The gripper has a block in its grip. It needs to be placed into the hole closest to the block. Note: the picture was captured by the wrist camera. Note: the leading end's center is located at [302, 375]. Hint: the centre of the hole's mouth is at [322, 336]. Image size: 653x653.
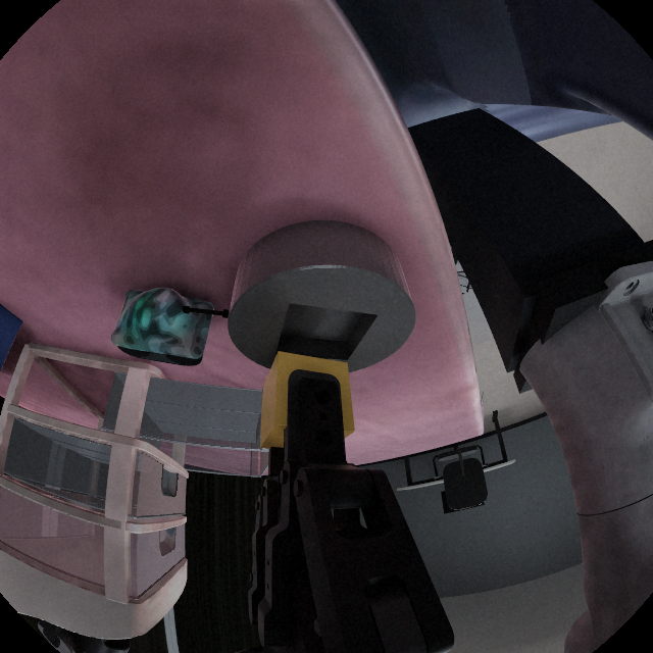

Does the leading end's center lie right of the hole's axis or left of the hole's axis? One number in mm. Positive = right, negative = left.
-10.2

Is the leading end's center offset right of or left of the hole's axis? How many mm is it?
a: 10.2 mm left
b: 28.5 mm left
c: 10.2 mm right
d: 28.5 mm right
a

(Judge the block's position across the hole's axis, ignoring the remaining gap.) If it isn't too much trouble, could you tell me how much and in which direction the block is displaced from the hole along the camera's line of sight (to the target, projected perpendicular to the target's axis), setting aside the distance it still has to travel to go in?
17.0 mm away from the camera

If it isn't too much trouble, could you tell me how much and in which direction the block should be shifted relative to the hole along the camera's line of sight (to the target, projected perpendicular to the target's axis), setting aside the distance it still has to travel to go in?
17.0 mm toward the camera

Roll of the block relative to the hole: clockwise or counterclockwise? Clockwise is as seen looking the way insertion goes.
clockwise

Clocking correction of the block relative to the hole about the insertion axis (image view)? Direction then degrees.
CCW 6 deg

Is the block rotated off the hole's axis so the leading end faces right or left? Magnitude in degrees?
0°

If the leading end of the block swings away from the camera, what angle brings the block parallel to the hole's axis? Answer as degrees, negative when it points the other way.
-4

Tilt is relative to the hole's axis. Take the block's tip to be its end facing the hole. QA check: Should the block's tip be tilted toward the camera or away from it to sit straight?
The tip should be tilted 4° toward the camera.

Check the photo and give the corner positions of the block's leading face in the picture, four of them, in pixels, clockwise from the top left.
[278, 350], [347, 362], [321, 394], [263, 386]

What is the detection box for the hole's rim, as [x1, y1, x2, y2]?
[275, 303, 378, 360]

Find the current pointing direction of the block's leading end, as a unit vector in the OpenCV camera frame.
[-0.05, -0.77, 0.64]

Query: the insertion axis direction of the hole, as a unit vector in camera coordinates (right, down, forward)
[-0.06, -0.81, 0.58]

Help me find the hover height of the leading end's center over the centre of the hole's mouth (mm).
11.2

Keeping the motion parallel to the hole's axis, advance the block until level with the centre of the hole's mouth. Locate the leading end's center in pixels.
[302, 355]

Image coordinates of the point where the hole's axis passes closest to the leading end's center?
[324, 357]
